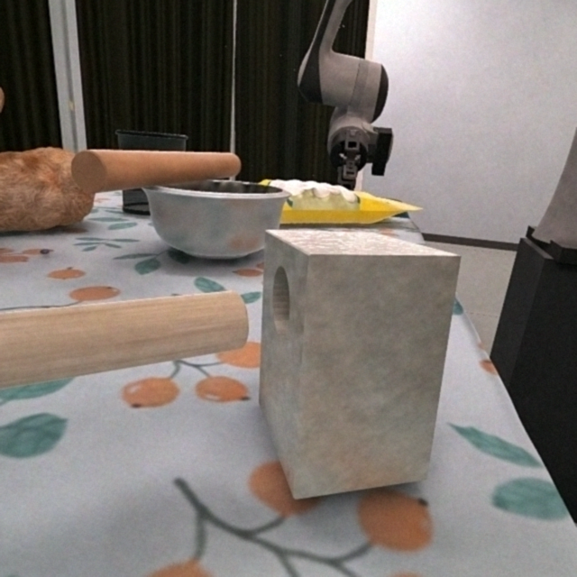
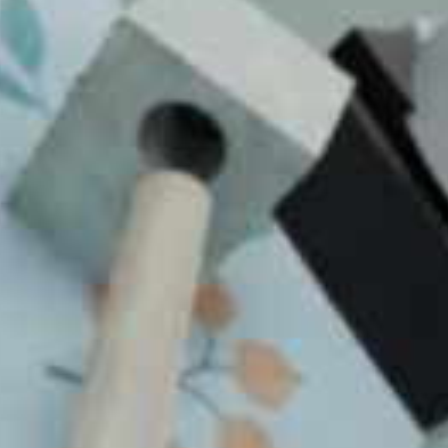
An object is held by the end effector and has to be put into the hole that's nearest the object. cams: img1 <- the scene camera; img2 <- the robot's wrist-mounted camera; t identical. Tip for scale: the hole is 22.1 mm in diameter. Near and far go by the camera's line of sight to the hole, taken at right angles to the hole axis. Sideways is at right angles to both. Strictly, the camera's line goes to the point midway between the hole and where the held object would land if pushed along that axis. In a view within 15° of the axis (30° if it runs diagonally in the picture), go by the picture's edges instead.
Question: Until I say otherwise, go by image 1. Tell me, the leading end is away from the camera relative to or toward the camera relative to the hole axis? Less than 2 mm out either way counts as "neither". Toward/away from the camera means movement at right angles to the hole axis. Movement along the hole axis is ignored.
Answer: Toward
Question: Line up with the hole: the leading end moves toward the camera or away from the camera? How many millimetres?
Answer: Away, 4 mm
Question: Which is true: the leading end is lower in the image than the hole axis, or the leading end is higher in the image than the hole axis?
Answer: Lower
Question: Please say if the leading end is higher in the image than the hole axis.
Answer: No
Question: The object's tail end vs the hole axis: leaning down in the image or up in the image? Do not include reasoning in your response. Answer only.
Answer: Down
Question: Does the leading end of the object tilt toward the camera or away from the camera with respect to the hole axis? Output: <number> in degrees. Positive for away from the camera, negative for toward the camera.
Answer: 13
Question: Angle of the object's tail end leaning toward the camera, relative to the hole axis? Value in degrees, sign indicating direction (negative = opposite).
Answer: 13
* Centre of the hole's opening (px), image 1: (280, 301)
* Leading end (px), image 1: (238, 319)
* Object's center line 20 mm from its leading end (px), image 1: (168, 328)
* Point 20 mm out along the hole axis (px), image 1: (215, 303)
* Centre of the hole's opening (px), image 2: (180, 144)
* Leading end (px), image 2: (172, 198)
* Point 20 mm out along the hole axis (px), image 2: (149, 185)
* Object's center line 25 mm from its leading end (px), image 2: (155, 276)
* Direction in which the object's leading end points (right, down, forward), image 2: [0.22, -0.59, 0.78]
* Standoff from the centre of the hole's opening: 14 mm
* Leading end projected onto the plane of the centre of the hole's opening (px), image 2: (193, 169)
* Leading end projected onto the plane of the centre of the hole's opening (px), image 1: (284, 318)
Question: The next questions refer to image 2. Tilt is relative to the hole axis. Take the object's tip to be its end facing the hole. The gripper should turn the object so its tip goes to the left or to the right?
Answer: So the tip goes to the right.
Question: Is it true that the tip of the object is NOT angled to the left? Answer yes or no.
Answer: no
